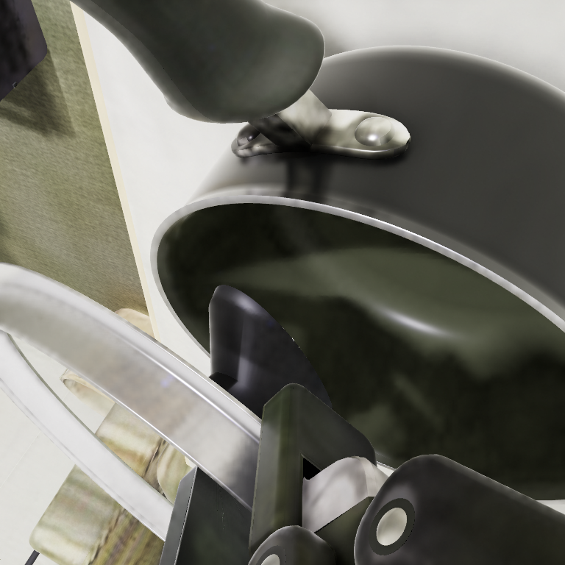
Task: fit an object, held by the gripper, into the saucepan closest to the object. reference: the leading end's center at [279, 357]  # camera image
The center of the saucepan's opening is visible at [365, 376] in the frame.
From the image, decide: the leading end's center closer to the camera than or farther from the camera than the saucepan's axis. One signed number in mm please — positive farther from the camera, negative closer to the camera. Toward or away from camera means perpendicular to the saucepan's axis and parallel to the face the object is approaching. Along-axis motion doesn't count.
4.9
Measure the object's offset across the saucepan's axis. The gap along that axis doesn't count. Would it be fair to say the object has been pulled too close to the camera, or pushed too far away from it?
pushed
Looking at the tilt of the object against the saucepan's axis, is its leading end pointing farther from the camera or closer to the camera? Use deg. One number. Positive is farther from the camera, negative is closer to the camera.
2
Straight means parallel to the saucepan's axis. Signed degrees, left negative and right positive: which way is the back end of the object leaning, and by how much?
-9°
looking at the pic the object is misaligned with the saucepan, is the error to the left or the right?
to the left
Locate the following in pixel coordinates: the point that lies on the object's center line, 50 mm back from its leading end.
[172, 493]
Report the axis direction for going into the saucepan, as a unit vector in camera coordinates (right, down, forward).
[0.45, -0.77, 0.46]
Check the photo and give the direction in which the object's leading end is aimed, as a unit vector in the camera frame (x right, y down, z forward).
[0.57, -0.67, 0.47]
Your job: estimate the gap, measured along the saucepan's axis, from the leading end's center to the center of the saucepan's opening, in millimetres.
5.4 mm
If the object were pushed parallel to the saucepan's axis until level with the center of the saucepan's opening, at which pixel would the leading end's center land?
[287, 343]
